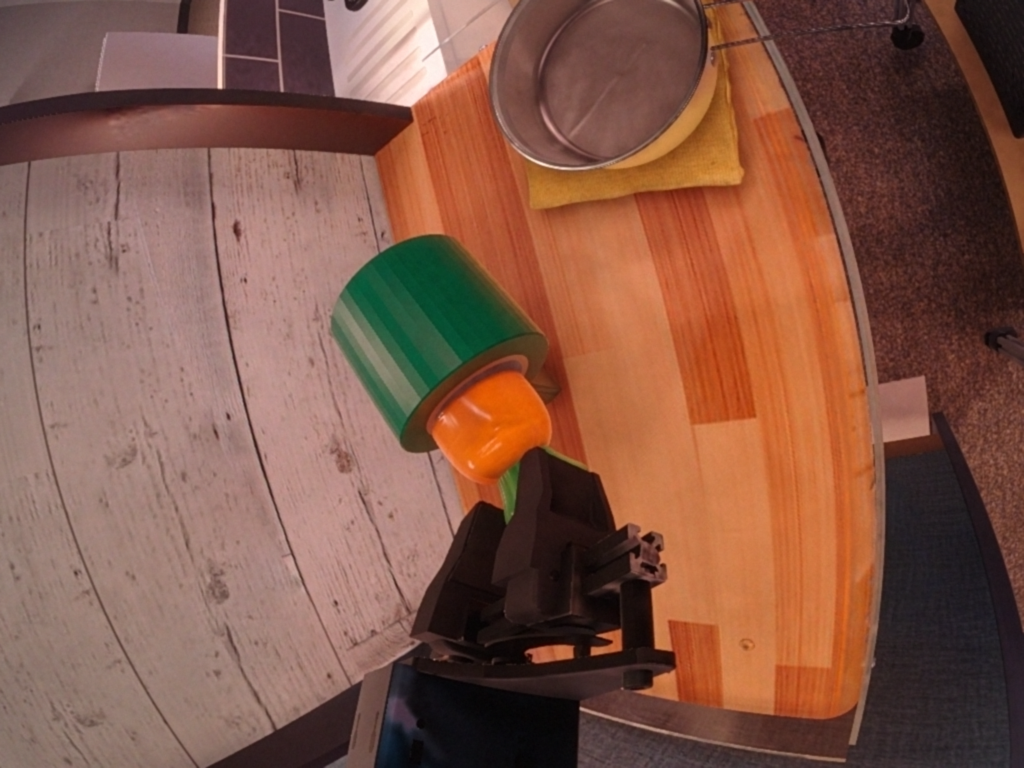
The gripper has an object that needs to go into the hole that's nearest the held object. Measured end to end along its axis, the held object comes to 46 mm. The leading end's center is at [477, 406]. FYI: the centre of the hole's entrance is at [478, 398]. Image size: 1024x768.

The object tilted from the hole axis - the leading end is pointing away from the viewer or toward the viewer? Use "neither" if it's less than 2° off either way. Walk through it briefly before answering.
If it were straight, the object would be seen about 72° from end-on
It's seen about 69° from end-on
Its rear end leans 72 - 69 = 3° toward the viewer, so its leading end points away from the viewer
Final answer: away
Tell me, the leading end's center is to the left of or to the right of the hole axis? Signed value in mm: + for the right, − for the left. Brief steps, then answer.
Leading end at [477, 406], hole at [478, 398]
Gap along the axis ≈ 3.1 mm
Pushed straight in, it lands at [471, 400]
Its miss has a component of 6.4 px to the left
Scale that way ≈ 2.88 px/mm
Offset = 6.4 / 2.88 = 2.2 mm
Final answer: -2.2
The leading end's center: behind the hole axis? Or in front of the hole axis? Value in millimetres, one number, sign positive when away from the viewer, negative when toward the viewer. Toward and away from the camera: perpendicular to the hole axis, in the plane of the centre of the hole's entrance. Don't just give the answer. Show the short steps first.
Leading end at [477, 406], hole at [478, 398]
Gap along the axis ≈ 3.1 mm
Pushed straight in, it lands at [471, 400]
Its miss has a component of 2.5 px toward the viewer
Scale that way ≈ 0.94 px/mm
Offset = 2.5 / 0.94 = 2.7 mm
Final answer: -2.7
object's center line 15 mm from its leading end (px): [502, 440]
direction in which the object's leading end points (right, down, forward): [-0.58, -0.73, 0.35]
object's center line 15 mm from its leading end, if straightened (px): [503, 440]
